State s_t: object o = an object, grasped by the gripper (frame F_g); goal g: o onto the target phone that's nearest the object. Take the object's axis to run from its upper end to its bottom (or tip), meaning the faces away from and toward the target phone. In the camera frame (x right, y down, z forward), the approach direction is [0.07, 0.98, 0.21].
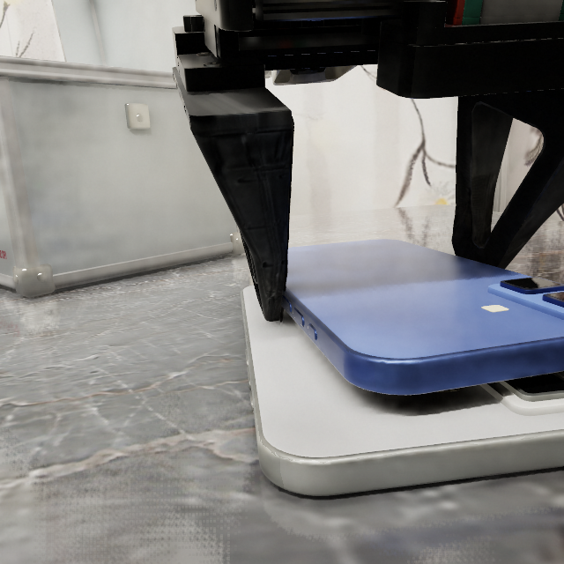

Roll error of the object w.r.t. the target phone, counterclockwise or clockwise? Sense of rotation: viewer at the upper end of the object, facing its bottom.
Counterclockwise
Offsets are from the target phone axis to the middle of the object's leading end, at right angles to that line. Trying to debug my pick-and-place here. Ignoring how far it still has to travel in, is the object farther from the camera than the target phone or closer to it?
Farther
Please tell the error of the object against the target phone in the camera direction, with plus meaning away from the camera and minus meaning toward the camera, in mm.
+13.2 mm
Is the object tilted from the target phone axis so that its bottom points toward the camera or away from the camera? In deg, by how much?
0 deg
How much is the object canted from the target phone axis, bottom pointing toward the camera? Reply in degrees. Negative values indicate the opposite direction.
0
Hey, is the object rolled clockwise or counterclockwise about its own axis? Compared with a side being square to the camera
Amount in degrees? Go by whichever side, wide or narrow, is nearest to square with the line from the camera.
23 deg counterclockwise
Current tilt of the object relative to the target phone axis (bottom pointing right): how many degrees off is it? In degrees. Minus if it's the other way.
0
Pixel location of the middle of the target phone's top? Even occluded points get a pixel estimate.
(359, 323)
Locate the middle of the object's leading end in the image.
(385, 294)
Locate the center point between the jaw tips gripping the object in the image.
(375, 291)
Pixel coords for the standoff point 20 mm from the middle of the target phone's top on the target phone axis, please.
(357, 260)
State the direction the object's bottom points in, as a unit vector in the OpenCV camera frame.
[0.06, 0.97, 0.22]
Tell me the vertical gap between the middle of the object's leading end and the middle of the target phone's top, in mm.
5.8
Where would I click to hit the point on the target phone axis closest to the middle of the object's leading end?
(359, 305)
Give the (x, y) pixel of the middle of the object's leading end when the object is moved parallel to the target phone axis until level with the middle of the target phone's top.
(385, 311)
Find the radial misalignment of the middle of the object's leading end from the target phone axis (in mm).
15.6
